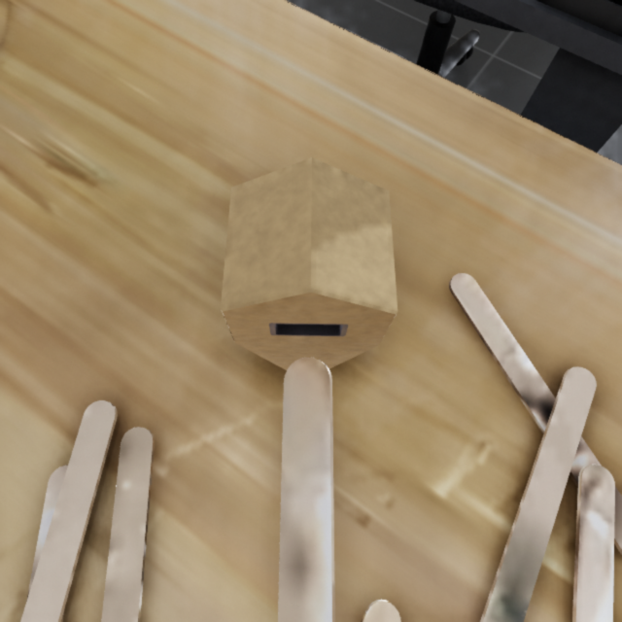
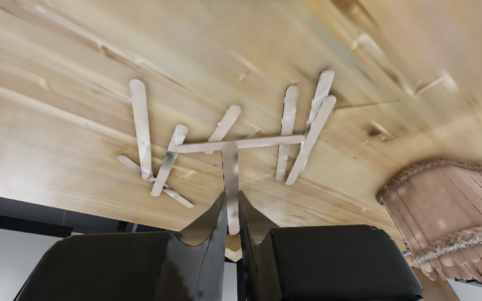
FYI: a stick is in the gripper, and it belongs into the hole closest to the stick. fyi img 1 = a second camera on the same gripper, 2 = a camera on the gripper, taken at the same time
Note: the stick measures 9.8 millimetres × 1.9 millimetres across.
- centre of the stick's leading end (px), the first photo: (307, 357)
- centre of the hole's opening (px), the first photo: (308, 330)
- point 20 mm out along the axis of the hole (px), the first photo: (307, 420)
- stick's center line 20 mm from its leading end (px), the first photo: (307, 461)
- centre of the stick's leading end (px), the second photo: (234, 233)
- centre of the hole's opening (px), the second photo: (234, 230)
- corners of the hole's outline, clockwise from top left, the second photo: (226, 226), (241, 226), (242, 233), (226, 234)
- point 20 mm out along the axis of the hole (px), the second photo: (233, 221)
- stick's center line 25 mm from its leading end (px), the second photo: (233, 221)
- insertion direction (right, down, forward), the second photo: [0.00, 0.69, 0.72]
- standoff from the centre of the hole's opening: 8.5 mm
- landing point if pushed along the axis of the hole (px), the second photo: (234, 237)
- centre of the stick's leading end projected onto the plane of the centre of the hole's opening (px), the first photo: (308, 318)
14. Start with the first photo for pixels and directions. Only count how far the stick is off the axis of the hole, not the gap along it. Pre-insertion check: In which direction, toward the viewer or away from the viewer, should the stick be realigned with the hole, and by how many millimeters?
Away from the viewer, 7.0 mm
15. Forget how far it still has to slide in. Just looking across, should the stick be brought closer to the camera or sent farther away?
farther away
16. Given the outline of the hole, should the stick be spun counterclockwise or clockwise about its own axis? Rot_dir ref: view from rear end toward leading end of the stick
clockwise
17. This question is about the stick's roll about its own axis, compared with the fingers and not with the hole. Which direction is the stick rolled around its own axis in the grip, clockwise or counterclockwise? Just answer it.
counterclockwise
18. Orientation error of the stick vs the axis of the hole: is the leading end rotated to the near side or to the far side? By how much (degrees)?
3° to the near side
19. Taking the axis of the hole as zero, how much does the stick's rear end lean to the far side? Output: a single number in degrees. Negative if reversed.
3
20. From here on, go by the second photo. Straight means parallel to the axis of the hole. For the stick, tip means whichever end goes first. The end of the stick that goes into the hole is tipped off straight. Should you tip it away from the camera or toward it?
away
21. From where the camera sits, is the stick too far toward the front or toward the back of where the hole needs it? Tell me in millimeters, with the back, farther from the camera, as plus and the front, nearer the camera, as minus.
-7.0 mm
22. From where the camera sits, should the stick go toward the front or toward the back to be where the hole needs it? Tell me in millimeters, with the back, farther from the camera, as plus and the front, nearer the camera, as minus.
+7.0 mm
